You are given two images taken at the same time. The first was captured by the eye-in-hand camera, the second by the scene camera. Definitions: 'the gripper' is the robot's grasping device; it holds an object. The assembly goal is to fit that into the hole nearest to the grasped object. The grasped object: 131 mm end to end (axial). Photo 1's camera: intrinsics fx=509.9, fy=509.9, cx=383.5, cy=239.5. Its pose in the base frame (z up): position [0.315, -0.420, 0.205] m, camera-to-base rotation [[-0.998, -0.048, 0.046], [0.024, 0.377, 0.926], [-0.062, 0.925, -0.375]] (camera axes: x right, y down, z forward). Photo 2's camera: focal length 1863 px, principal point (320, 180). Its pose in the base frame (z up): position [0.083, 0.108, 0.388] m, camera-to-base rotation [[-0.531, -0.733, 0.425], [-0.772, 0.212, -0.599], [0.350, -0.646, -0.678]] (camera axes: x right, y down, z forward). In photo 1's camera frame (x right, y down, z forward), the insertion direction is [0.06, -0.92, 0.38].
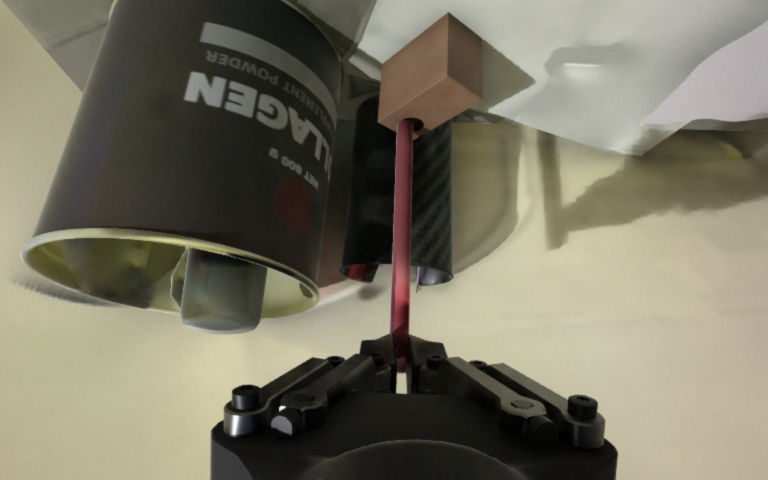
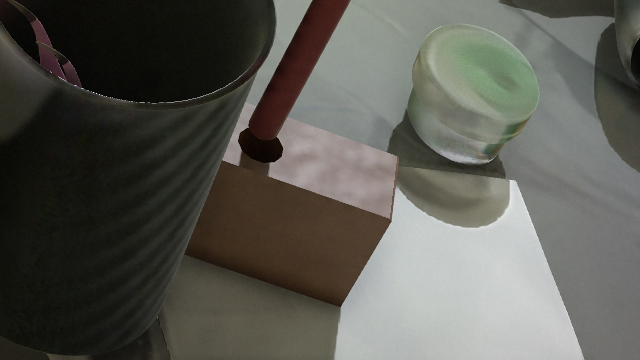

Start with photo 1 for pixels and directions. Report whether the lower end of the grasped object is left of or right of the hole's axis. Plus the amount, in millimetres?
4 mm left

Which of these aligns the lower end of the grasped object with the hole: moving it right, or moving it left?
right

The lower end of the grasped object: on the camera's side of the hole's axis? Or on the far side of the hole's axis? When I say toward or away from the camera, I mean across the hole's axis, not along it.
camera's side

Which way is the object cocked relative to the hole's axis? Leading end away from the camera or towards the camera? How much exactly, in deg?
0°

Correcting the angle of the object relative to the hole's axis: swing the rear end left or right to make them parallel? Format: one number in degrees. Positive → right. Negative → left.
-1
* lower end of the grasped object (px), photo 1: (405, 124)
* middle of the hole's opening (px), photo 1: (411, 124)
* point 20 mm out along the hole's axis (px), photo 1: (410, 156)
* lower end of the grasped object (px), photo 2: (261, 130)
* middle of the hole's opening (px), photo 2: (260, 144)
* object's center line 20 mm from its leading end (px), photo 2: (287, 82)
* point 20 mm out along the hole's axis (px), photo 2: (285, 95)
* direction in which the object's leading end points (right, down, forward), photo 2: [-0.37, 0.63, 0.68]
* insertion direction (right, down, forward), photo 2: [-0.35, 0.65, 0.68]
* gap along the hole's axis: 1 mm
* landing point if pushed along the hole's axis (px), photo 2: (260, 133)
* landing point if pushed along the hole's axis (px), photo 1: (405, 122)

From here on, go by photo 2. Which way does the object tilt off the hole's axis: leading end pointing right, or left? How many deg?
1° left

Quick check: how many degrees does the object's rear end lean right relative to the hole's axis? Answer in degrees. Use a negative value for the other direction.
1

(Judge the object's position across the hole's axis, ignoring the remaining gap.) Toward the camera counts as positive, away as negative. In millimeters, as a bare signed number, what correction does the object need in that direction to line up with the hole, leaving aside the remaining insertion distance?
4

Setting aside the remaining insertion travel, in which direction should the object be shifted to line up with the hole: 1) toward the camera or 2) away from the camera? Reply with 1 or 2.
1
